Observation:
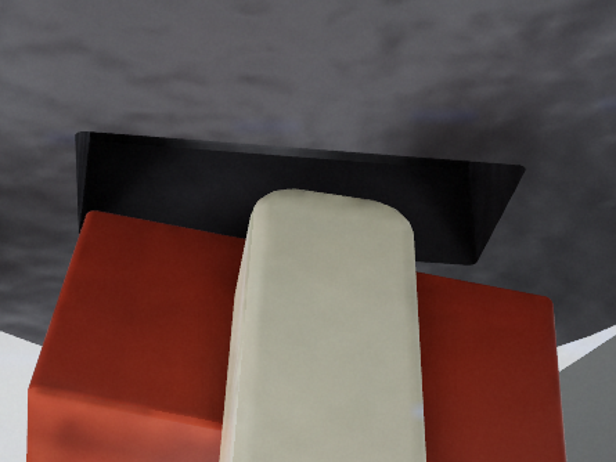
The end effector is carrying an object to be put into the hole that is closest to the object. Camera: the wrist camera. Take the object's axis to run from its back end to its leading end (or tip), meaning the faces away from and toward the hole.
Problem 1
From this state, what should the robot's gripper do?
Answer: Tilt the object's back end 5.5° to the right and 17.0° further from the camera, pivoting on its leading end. Move the object 1.7 mm to the left and 1.6 mm further from the camera. Then slide it straight in.
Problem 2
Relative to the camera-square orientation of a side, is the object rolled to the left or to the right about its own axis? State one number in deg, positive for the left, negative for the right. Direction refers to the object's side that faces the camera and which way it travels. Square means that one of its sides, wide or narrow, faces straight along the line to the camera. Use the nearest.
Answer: -4.6
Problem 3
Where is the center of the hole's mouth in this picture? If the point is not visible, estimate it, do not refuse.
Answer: (291, 203)
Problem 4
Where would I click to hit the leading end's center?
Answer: (303, 324)
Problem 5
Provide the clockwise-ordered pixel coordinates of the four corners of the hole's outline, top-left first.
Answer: (75, 130), (529, 165), (474, 265), (77, 237)
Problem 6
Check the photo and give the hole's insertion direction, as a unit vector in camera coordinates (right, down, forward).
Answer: [0.02, -0.82, 0.57]
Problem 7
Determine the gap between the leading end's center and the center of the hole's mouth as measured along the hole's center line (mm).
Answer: 19.5 mm
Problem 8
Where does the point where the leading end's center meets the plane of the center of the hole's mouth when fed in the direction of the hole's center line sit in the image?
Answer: (303, 198)
